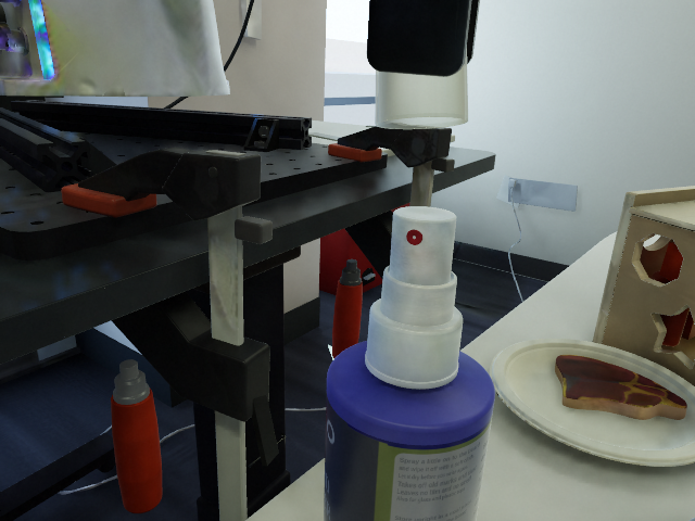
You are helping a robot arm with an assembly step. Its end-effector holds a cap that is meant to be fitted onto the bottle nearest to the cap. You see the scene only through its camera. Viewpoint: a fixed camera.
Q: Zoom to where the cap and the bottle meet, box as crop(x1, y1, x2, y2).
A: crop(320, 30, 580, 290)
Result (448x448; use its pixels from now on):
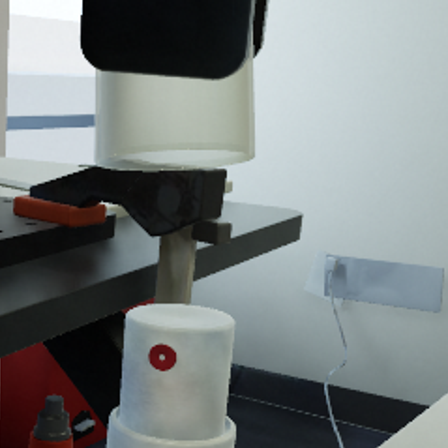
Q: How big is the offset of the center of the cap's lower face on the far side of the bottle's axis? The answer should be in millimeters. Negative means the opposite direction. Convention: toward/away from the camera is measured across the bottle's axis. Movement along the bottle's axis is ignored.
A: +4.1
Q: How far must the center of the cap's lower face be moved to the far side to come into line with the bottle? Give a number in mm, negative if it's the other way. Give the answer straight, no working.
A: -4.1
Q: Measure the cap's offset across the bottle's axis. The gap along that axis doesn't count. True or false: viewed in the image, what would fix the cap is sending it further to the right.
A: True
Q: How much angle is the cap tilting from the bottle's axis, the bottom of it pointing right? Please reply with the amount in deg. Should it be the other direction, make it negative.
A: +5.3
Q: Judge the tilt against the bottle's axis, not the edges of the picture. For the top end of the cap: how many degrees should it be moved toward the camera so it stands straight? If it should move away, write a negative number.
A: -2.5°
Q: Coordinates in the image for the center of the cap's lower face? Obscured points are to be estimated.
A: [173, 159]
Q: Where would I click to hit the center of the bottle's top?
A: [180, 315]
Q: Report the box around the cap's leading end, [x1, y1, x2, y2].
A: [94, 149, 255, 171]
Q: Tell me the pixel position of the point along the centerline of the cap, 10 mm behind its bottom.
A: [173, 91]
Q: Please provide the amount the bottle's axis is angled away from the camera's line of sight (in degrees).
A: 75.8 deg
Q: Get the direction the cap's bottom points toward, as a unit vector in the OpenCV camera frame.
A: [0.06, 0.93, 0.37]
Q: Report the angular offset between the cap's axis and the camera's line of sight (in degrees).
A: 82.8 deg
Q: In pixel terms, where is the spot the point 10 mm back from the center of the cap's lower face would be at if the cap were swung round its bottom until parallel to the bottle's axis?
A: [179, 91]
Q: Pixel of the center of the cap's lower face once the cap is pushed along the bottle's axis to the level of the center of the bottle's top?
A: [161, 307]
